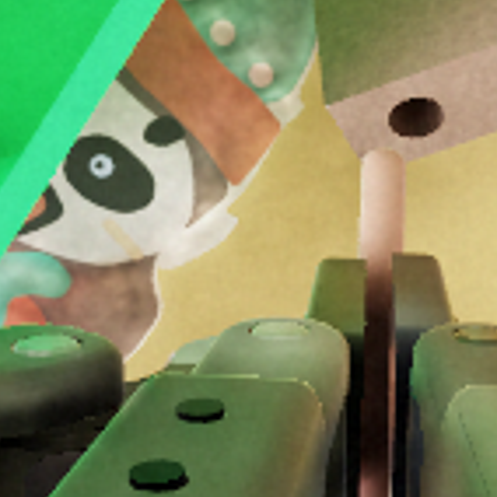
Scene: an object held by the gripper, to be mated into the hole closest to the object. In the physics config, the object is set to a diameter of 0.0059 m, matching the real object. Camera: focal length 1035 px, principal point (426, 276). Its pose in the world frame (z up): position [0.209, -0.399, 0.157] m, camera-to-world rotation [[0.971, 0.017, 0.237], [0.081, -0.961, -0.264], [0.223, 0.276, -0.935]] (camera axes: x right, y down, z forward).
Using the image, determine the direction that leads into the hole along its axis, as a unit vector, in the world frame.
[0.00, 0.60, -0.80]
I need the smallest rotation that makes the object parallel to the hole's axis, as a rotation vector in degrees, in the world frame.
[-14, 4, 3]
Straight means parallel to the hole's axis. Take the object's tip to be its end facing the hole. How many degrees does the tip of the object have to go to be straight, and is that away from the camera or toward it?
12°, away from the camera
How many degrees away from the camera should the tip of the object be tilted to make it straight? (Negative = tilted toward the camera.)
12°
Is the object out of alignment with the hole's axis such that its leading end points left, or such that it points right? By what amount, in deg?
Right, 9°
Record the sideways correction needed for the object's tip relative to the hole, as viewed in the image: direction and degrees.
Left, 9°
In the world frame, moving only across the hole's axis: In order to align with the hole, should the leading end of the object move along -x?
No
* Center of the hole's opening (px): (416, 118)
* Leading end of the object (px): (384, 153)
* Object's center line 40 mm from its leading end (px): (374, 442)
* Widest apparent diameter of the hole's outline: 56 px
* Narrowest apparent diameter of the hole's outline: 40 px
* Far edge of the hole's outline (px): (419, 138)
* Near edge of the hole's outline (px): (413, 97)
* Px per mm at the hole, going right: 7.2
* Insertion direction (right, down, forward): [-0.13, -0.80, 0.59]
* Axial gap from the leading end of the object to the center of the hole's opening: 6.0 mm
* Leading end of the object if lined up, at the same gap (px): (422, 149)
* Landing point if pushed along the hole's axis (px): (380, 122)
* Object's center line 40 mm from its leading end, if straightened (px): (422, 411)
